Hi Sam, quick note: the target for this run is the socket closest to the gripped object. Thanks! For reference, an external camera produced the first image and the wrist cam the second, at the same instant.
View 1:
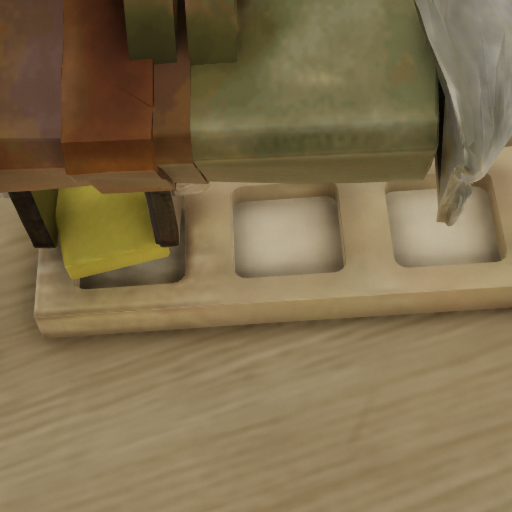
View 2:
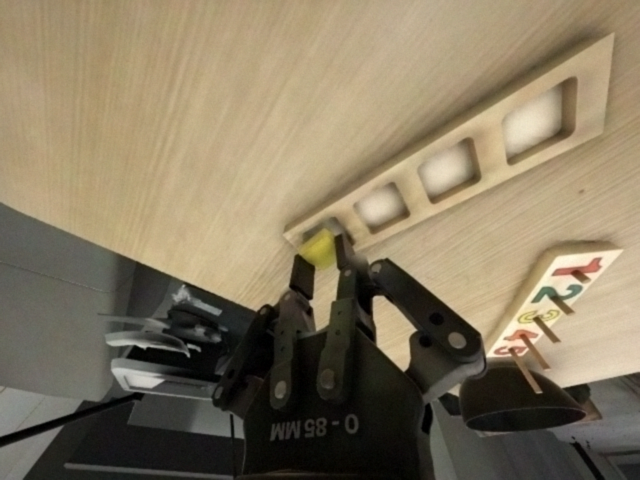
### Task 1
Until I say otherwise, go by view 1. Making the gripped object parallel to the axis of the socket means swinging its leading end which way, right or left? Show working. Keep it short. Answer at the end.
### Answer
Leading end at (112, 228)
10 mm back along its center line: (106, 214)
If it were straight, that would be at (107, 210)
The difference has a component of 1.7 px left
At about 3.25 px/mm, that's 1.7 / 3.25 = 0.5 mm
Its tail end leans asin(0.5 / 10) = 3° that way, so its leading end points right
Answer: left
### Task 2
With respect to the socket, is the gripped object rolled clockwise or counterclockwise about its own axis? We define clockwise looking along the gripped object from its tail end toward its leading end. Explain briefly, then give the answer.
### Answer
Across its leading end, its midline runs from (63, 240) to (161, 216)
Matched to the socket, that would run from (63, 231) to (162, 224)
So it's rolled about 11° counterclockwise
Answer: counterclockwise
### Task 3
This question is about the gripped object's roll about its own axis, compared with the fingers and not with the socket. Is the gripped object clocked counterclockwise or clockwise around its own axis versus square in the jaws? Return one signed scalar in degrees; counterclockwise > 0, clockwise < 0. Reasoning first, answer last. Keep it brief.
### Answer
Across its leading end, its midline runs from (63, 240) to (161, 216)
Square in the fingers, that would run from (63, 229) to (162, 226)
So it's rolled about 14° counterclockwise
Answer: 14
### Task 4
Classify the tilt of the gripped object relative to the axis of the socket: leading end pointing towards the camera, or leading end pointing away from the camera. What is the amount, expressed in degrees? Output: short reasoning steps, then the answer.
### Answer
Leading end at (112, 228)
10 mm back along its center line: (106, 214)
If it were straight, that would be at (107, 210)
The difference has a component of 3.6 px towards the camera
At about 2.61 px/mm, that's 3.6 / 2.61 = 1.4 mm
Its tail end leans asin(1.4 / 10) = 8° that way, so its leading end points away from the camera
Answer: away, 8°
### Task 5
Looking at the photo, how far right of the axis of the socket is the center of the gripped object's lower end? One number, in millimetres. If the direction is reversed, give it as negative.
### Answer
-4.6
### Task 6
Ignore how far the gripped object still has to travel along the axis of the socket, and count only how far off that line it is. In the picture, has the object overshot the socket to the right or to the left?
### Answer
It has overshot to the left.
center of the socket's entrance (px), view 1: (130, 238)
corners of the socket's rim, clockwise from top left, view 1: (77, 196), (184, 189), (185, 282), (72, 289)
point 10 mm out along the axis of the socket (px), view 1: (125, 220)
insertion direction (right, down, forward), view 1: [0.04, 0.54, 0.84]
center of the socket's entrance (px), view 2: (328, 239)
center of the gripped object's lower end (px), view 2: (323, 245)
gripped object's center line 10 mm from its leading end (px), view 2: (324, 254)
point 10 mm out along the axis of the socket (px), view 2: (328, 247)
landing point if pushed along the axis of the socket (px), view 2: (323, 241)
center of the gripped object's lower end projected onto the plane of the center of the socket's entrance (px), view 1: (115, 237)
